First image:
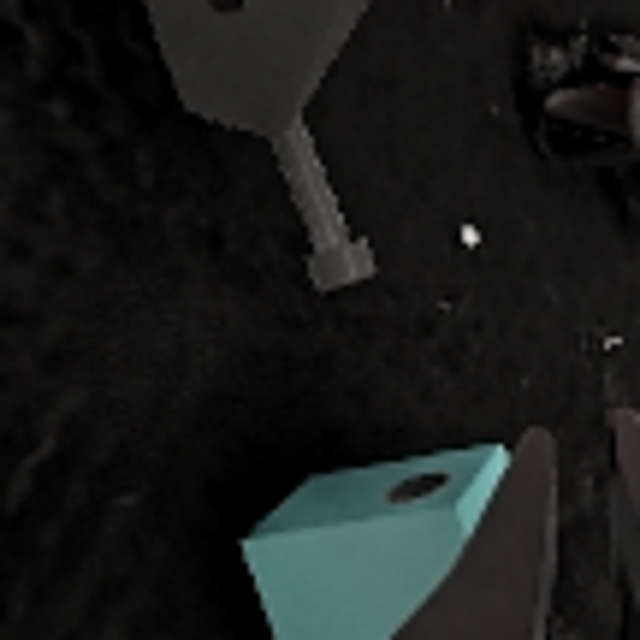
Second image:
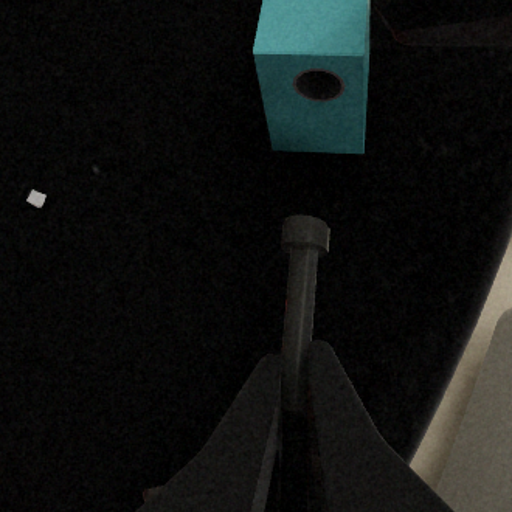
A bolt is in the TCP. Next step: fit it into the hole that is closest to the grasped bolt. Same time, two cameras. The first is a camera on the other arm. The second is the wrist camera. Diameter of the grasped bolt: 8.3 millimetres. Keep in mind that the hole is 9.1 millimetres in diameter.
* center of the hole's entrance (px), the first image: (417, 486)
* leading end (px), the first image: (349, 284)
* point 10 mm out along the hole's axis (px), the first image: (396, 421)
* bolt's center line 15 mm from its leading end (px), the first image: (307, 179)
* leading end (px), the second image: (306, 222)
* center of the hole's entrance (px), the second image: (318, 85)
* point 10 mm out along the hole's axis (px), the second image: (314, 126)
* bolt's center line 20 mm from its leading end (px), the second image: (296, 334)
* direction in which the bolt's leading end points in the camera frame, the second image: [0.07, -0.91, 0.41]
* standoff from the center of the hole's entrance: 30 mm
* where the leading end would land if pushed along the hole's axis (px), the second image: (320, 86)
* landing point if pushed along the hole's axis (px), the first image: (415, 488)

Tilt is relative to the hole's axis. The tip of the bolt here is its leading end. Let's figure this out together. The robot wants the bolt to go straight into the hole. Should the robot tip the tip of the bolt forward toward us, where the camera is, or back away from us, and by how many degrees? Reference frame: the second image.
Back away from us, 5 degrees.

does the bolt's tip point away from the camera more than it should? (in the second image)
no

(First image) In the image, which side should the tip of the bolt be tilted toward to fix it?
Left

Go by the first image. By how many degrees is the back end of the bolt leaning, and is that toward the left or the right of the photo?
4°, toward the left.
